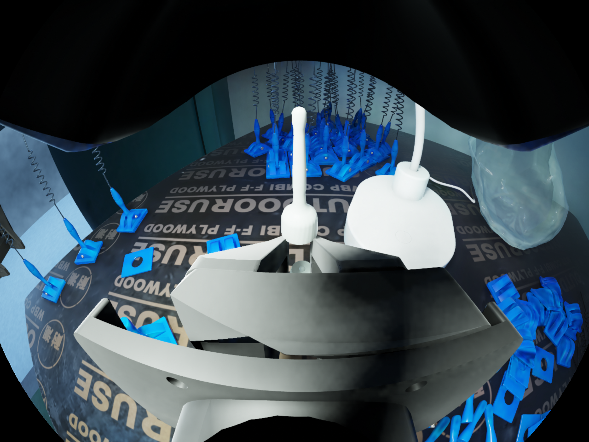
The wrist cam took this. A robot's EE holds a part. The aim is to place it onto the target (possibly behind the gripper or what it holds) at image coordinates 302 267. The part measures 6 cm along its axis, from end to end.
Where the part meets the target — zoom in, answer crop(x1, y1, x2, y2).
crop(220, 160, 360, 300)
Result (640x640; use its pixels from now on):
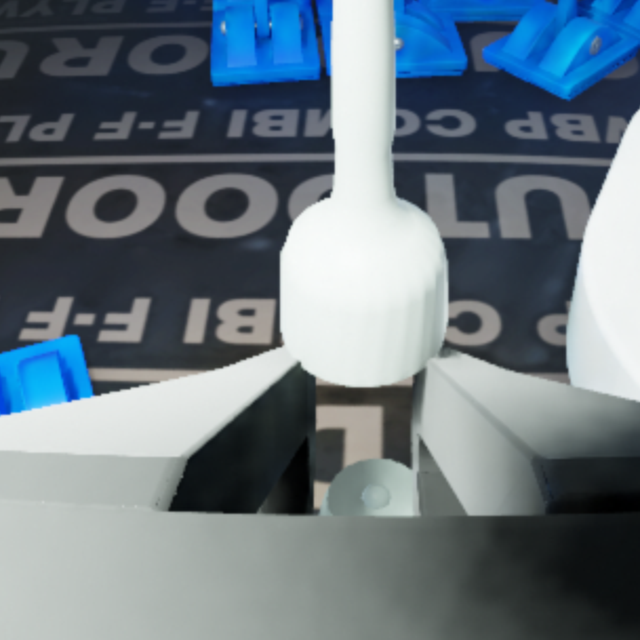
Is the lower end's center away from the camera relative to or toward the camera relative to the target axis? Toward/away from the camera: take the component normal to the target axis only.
toward
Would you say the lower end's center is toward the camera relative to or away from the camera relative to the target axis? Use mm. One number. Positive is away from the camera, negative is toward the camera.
-2.1
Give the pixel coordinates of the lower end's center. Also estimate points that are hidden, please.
[363, 326]
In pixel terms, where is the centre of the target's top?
[376, 490]
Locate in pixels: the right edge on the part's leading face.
[446, 326]
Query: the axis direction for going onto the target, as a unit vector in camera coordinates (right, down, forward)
[0.02, 0.74, 0.67]
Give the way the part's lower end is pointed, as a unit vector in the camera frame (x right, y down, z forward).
[0.01, 0.74, 0.68]
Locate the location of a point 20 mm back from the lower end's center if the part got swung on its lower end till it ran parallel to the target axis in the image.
[363, 179]
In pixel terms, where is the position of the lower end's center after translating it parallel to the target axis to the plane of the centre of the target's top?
[363, 502]
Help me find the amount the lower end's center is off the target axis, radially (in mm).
2.7 mm
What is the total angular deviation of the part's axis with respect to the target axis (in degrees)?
0 degrees
